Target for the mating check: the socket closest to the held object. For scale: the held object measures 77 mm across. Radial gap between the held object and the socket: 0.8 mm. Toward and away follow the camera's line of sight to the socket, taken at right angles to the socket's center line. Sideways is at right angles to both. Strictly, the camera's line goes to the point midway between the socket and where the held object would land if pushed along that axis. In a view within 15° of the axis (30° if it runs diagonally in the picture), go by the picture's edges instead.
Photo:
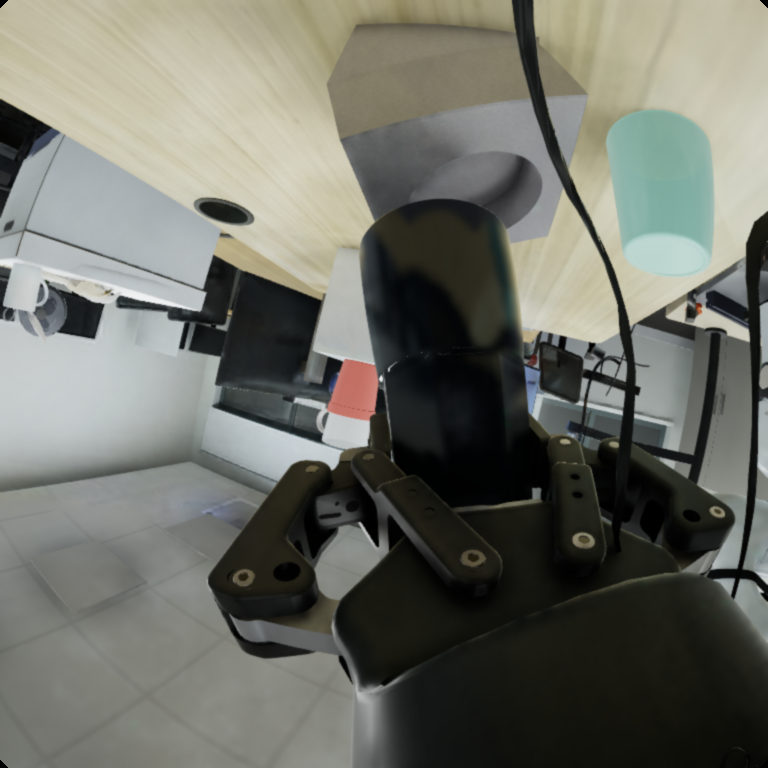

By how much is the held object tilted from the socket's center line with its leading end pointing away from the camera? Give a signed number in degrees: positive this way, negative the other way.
+8

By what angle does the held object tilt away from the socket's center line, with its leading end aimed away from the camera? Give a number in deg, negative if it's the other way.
+8

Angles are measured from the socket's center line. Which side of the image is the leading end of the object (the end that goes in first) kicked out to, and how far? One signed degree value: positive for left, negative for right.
-6°

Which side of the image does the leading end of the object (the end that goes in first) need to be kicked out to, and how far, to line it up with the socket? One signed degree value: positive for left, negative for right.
6°
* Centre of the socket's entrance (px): (476, 203)
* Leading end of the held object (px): (434, 251)
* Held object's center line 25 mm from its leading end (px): (440, 292)
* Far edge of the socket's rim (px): (485, 238)
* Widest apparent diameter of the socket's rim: 142 px
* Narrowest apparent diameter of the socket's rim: 84 px
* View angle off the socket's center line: 54°
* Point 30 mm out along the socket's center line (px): (494, 247)
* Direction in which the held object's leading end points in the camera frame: [-0.05, -0.95, 0.32]
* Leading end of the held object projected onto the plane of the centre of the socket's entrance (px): (422, 216)
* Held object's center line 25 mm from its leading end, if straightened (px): (448, 294)
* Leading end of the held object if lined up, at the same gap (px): (490, 238)
